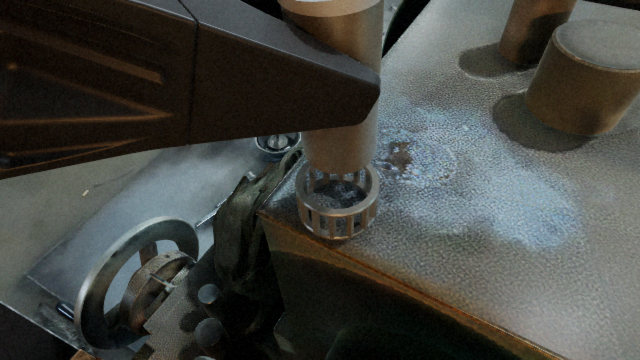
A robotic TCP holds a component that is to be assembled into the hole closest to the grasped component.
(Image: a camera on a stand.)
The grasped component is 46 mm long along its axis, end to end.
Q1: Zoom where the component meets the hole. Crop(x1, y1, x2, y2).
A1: crop(130, 0, 440, 310)
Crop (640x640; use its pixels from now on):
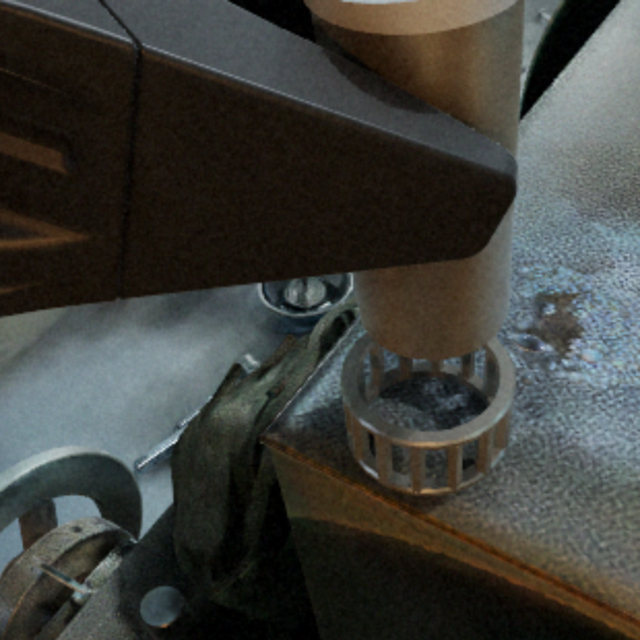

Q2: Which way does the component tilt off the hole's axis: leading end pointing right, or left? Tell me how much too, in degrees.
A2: Right, 2°

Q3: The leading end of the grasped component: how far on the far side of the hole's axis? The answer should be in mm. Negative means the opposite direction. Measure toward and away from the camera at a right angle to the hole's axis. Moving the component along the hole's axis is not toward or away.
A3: 2

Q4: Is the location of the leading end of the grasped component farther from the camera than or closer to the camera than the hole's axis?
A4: Farther
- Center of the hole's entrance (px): (428,373)
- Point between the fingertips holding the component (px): (502,143)
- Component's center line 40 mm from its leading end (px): (417,8)
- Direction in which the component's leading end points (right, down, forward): [0.08, 0.63, 0.77]
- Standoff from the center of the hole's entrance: 11 mm
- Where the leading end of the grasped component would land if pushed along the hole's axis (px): (433,360)
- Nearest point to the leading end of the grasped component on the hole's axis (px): (428,319)
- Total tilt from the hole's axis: 3°
